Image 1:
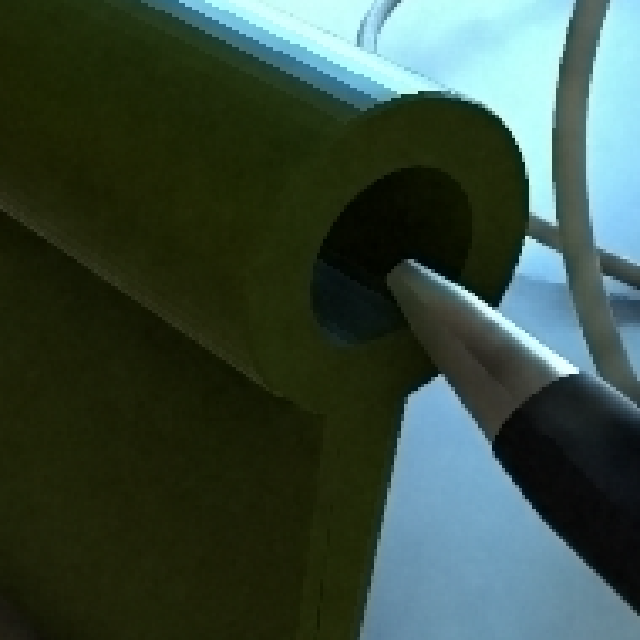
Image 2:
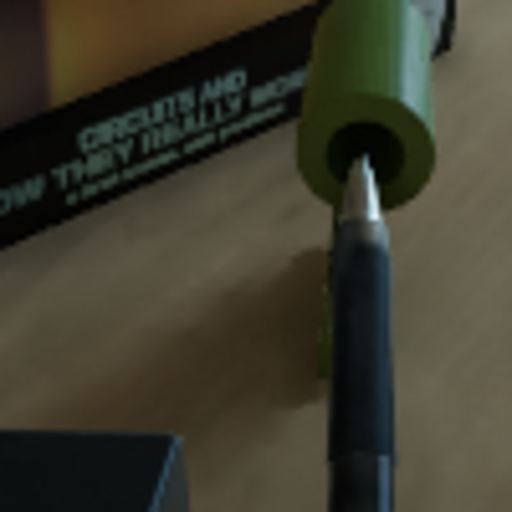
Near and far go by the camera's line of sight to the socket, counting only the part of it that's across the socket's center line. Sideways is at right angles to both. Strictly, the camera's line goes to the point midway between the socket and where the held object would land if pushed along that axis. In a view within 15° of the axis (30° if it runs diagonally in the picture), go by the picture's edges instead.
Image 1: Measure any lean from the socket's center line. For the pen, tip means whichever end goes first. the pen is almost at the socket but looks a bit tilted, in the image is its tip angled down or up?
its tip is angled up.
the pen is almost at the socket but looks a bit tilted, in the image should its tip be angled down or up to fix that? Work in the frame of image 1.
its tip should be angled down.
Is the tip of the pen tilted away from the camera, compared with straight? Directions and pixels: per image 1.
No
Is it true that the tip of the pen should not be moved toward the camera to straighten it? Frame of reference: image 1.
Yes
